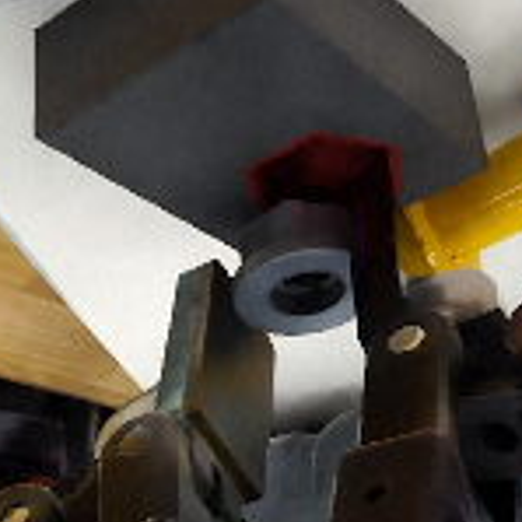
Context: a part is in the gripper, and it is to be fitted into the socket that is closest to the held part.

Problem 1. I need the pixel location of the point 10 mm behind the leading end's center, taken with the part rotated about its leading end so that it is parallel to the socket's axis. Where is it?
(301, 289)
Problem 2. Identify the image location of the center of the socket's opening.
(324, 182)
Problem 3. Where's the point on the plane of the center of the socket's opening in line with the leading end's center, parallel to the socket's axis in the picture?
(293, 216)
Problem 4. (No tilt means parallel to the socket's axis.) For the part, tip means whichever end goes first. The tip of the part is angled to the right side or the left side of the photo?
It is angled to the left side.
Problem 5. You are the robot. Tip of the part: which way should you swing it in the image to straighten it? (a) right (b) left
a
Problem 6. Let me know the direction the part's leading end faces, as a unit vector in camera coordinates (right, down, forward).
[-0.16, -0.80, 0.57]
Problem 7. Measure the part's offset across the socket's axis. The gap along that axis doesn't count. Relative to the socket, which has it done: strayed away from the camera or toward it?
away
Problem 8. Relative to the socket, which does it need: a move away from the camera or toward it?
toward
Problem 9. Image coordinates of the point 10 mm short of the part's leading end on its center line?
(305, 285)
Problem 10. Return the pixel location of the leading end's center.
(295, 237)
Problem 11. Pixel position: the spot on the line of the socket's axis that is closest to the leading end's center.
(327, 203)
